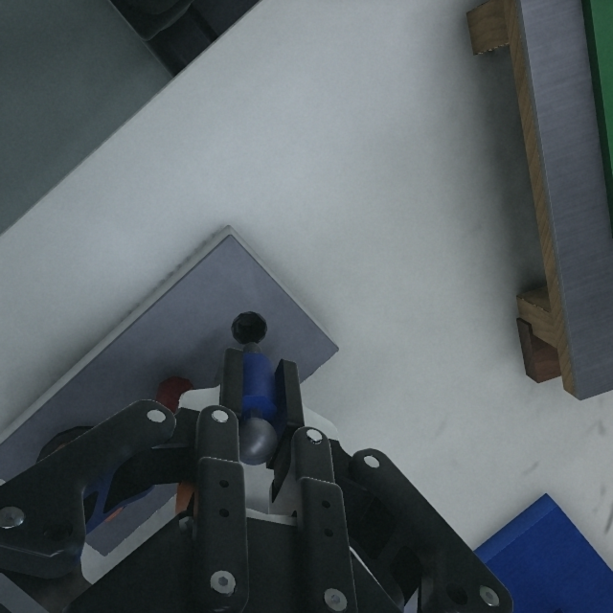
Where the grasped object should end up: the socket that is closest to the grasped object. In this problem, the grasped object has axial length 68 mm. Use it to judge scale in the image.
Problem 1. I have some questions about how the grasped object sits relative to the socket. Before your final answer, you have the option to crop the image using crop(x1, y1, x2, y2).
crop(210, 300, 310, 400)
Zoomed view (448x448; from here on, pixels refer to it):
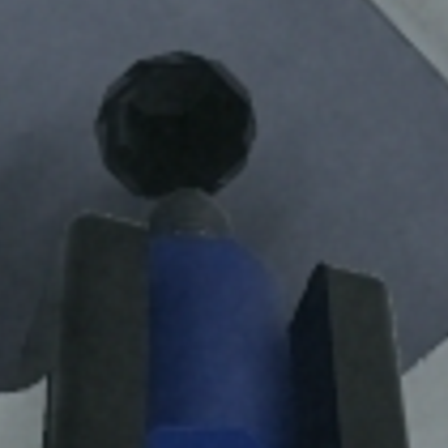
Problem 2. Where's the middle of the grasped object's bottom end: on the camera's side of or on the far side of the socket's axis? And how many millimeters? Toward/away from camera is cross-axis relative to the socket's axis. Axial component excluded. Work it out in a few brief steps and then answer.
Leading end at (187,209), socket at (176,128)
Gap along the axis ≈ 6.7 mm
Pushed straight in, it lands at (183,186)
Its miss has a component of 57.4 px away from the camera
Scale that way ≈ 9.95 px/mm
Offset = 57.4 / 9.95 = 5.8 mm
Answer: Far side, 5.8 mm
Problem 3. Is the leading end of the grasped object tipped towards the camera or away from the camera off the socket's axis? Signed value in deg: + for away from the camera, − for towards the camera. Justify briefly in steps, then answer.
If it were straight, the grasped object would be seen about 20° from end-on
It's seen about 31° from end-on
Its rear end leans 31 - 20 = 11° away from the camera, so its leading end points towards the camera
Answer: -11
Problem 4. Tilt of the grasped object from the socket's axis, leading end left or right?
Right
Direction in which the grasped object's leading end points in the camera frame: [-0.10, -0.45, 0.89]
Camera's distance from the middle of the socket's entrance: 24.7 cm
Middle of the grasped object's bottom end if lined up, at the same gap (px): (180,150)
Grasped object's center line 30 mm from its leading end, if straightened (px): (208,330)
